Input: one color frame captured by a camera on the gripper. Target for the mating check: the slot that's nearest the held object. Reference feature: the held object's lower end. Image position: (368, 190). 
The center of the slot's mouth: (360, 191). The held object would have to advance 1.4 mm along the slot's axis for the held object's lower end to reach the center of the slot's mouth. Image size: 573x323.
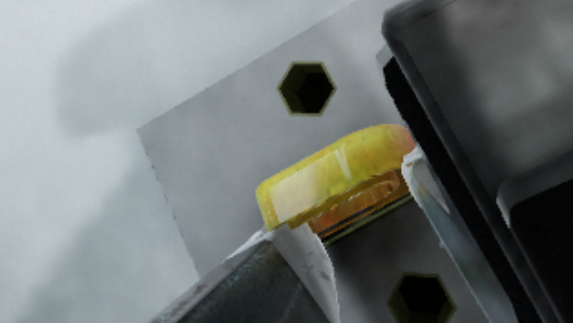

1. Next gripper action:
Swing the held object's back end 10° to the right and 11° toward the bottom of the picture, pivoting on its leading end. Shift the held object 1.6 mm to the left. Then push it straight in.
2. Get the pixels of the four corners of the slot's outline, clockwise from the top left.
(280, 202), (414, 125), (444, 179), (306, 257)
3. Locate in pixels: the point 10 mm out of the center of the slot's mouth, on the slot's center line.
(351, 195)
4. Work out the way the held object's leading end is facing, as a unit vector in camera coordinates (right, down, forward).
[0.34, 0.38, 0.86]
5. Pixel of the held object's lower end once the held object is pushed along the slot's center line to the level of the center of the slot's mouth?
(369, 189)
